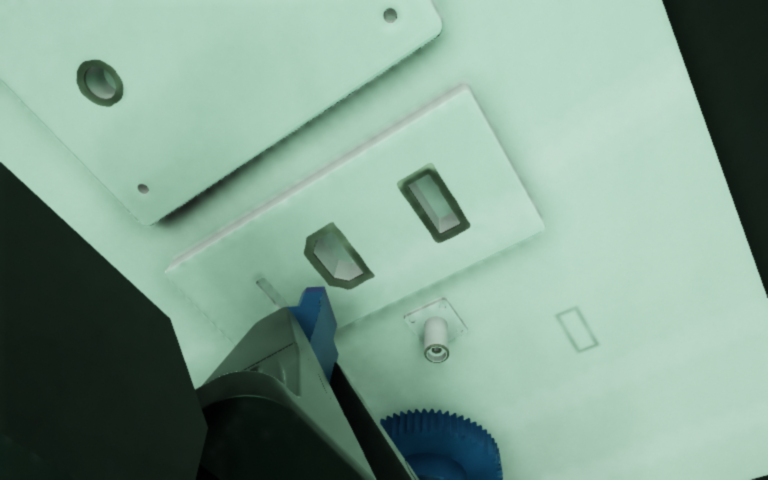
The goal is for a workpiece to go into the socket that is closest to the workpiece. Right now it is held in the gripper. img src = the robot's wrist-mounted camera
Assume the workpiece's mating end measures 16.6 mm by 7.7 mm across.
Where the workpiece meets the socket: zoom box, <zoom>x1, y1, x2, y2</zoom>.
<zoom>240, 220, 410, 390</zoom>
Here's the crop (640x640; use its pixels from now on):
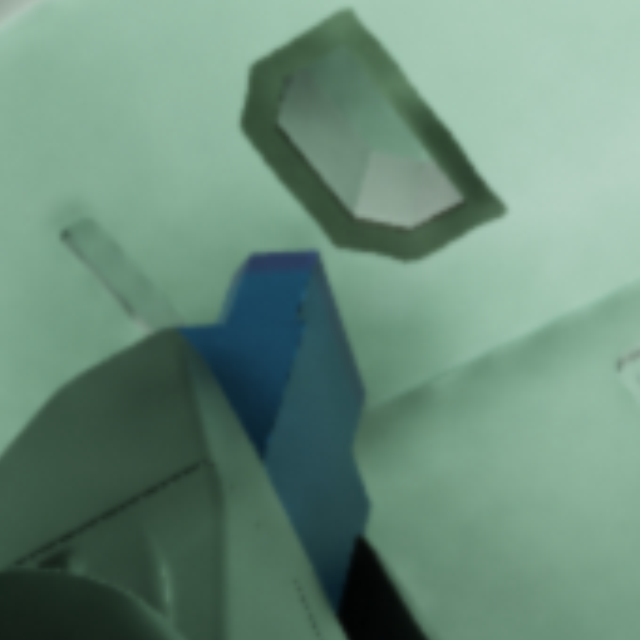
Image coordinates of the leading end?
(298, 326)
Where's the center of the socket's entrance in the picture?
(358, 149)
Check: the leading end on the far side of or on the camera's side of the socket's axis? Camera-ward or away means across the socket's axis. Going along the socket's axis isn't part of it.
Far side
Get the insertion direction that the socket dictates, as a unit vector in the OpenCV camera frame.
[0.07, -0.50, 0.86]
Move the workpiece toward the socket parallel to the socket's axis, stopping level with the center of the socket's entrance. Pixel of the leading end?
(323, 241)
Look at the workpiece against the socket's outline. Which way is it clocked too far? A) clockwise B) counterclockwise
A
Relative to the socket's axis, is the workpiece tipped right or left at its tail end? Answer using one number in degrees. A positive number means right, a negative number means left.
-1
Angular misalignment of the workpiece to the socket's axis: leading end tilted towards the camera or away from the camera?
Towards
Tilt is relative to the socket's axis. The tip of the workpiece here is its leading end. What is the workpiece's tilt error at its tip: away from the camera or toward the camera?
The tip is off by 7° toward the camera.
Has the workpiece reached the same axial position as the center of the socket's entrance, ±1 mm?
No
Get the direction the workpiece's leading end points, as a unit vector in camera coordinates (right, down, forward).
[0.12, -0.60, 0.79]
